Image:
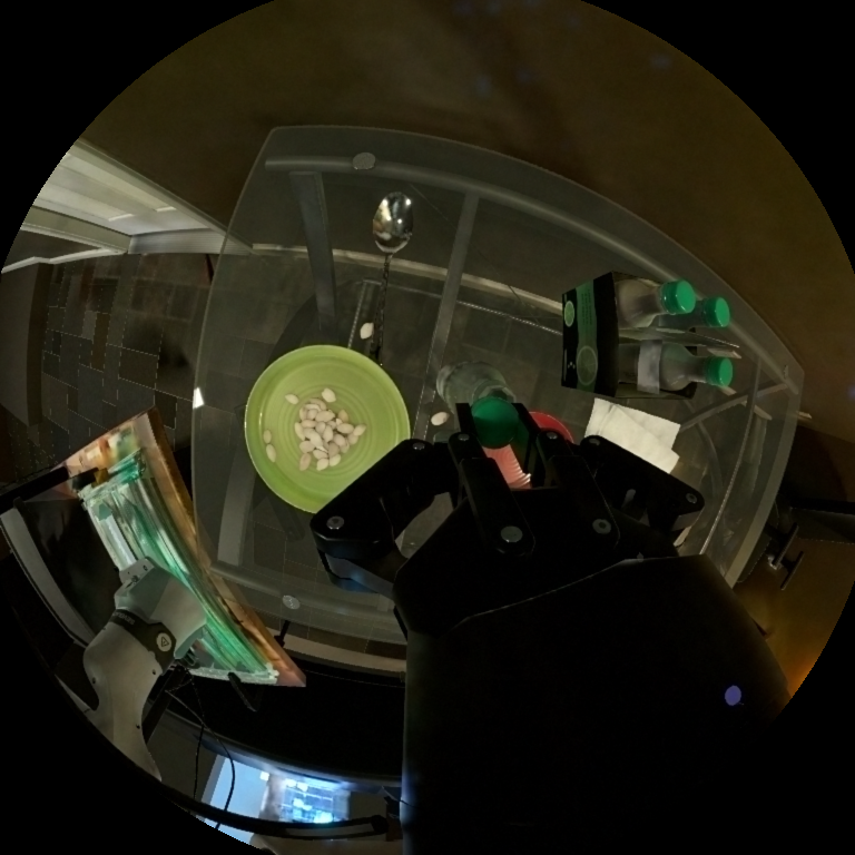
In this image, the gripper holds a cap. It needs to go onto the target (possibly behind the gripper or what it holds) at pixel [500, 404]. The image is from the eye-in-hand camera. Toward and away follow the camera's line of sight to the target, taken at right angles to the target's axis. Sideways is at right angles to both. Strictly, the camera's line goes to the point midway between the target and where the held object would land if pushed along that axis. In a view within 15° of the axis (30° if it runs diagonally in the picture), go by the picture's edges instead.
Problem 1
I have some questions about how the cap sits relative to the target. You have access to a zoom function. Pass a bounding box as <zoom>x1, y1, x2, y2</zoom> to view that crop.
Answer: <zoom>430, 330, 560, 460</zoom>
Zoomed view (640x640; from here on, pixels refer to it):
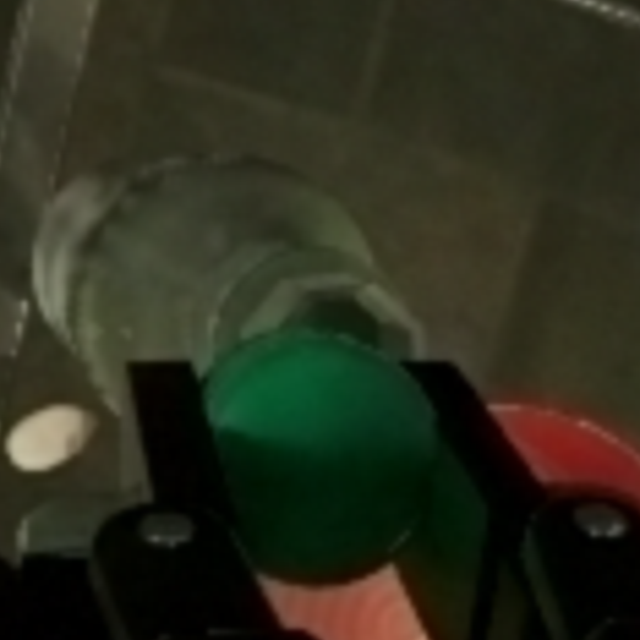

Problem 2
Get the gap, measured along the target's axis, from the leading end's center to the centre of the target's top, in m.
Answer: 0.0100

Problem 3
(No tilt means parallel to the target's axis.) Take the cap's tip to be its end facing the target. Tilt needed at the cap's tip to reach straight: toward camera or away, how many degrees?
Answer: Toward, 4°

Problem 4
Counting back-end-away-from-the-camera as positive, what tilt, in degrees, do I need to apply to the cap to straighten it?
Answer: 4 degrees

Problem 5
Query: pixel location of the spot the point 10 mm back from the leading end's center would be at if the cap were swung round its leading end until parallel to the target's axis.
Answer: (318, 460)

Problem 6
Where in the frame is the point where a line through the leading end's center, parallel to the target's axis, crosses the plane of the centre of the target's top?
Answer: (273, 425)

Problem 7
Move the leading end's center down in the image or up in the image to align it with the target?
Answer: Up

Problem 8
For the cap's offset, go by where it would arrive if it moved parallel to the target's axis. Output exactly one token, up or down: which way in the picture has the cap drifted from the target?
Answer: down

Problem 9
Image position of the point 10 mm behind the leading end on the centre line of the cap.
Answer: (312, 457)

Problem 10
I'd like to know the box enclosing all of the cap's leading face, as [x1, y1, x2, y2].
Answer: [179, 325, 407, 555]

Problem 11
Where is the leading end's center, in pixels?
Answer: (294, 441)

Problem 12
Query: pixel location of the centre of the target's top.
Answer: (347, 367)

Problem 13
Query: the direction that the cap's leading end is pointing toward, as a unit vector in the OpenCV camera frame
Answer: [0.01, -0.18, 0.98]

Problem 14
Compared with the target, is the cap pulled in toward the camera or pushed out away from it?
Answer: Pulled in
